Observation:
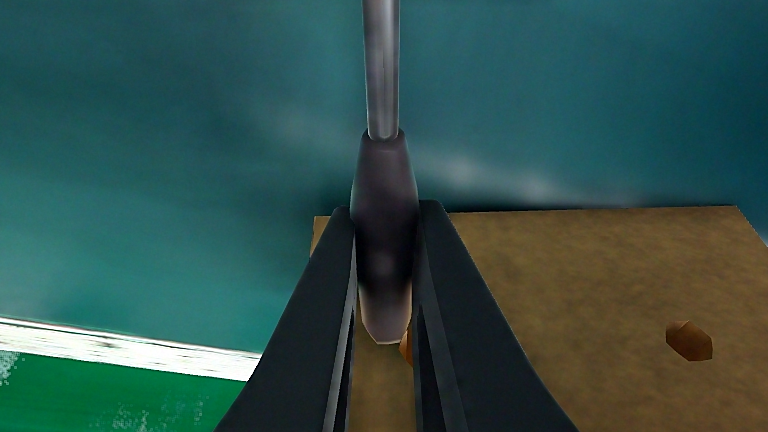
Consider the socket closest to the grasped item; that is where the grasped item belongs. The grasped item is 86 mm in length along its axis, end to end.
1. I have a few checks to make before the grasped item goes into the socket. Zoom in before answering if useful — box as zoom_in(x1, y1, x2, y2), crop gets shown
zoom_in(280, 230, 460, 410)
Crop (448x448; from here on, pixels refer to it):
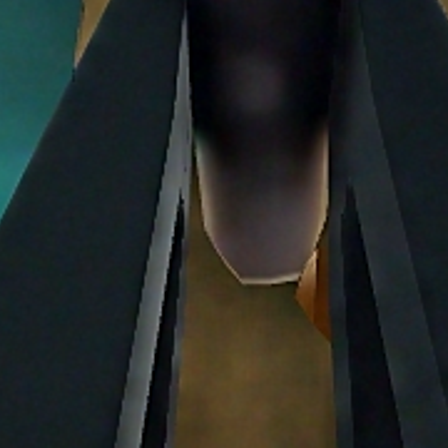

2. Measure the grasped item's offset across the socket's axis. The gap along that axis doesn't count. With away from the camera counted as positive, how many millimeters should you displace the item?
0.9 mm

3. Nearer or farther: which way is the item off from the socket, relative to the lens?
Nearer
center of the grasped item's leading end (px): (266, 243)
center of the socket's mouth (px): (352, 290)
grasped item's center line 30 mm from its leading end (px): (262, 37)
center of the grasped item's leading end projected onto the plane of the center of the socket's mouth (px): (267, 295)
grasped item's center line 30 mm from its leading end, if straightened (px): (258, 36)
